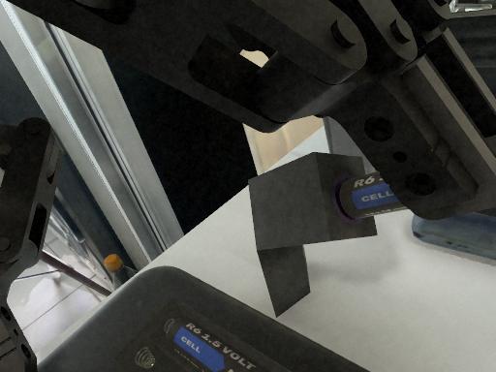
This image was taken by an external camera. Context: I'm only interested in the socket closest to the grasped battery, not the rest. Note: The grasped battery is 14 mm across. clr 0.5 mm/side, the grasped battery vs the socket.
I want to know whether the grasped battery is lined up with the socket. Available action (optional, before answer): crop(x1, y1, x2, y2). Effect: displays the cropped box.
crop(310, 150, 410, 250)
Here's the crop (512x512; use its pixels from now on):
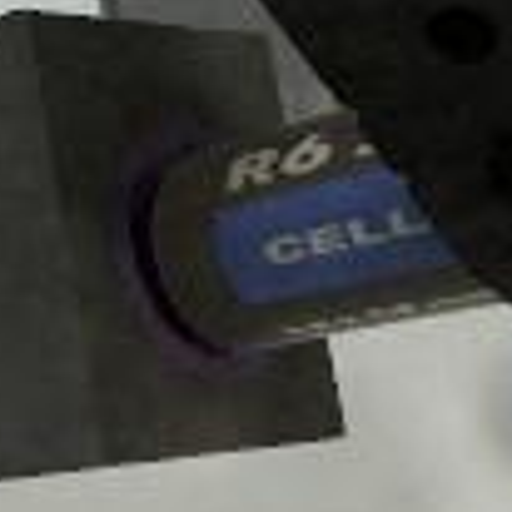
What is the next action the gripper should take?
It's lined up and straight, so slide it straight in.
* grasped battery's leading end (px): [215, 252]
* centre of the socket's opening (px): [204, 248]
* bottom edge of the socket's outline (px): [234, 354]
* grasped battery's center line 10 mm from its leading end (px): [342, 221]
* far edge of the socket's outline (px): [268, 232]
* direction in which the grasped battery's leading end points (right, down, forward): [-0.56, 0.23, 0.79]
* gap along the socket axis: 0.5 mm
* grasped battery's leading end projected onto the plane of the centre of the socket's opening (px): [209, 253]
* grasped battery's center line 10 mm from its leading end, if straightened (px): [341, 222]
